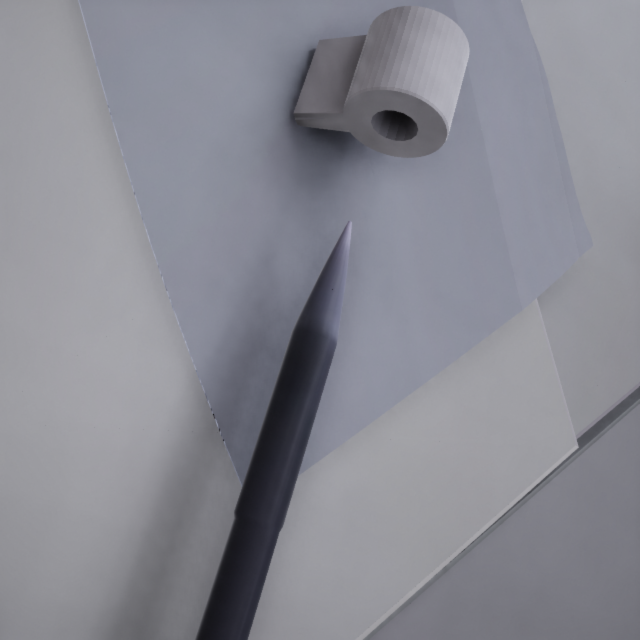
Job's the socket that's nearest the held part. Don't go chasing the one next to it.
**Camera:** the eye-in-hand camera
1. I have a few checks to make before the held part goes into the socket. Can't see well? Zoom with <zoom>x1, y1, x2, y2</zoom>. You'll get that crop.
<zoom>230, 70, 540, 380</zoom>
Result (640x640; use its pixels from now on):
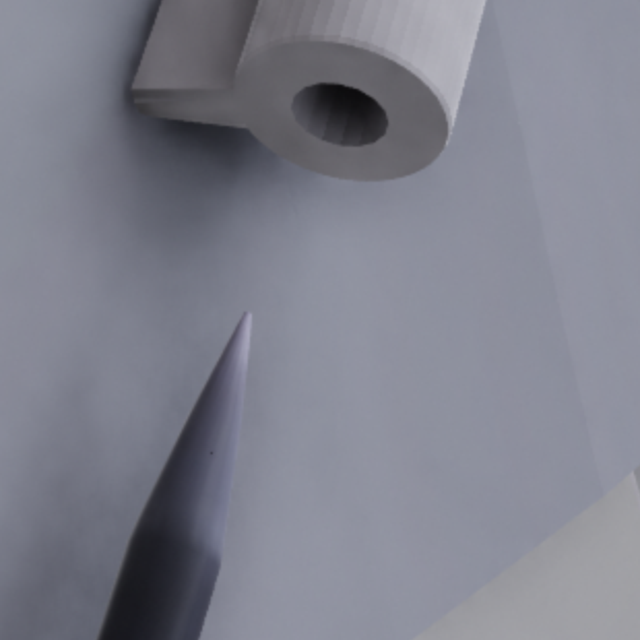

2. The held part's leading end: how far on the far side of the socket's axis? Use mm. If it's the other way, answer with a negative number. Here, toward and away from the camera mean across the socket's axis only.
3.8

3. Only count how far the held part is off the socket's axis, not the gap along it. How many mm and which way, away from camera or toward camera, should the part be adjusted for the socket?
3.8 mm toward the camera.

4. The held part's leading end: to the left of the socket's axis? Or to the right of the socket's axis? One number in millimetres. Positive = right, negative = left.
-3.1

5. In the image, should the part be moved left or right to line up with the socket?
Right

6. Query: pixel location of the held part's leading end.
(247, 313)

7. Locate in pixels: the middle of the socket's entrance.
(339, 115)

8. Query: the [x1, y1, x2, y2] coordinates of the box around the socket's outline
[292, 83, 387, 146]

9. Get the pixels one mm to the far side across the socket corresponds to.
6.0

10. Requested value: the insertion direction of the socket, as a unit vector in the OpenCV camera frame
[0.27, -0.91, 0.32]

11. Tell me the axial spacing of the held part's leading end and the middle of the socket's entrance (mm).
22.0

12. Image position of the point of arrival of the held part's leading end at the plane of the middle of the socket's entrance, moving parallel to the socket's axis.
(303, 128)
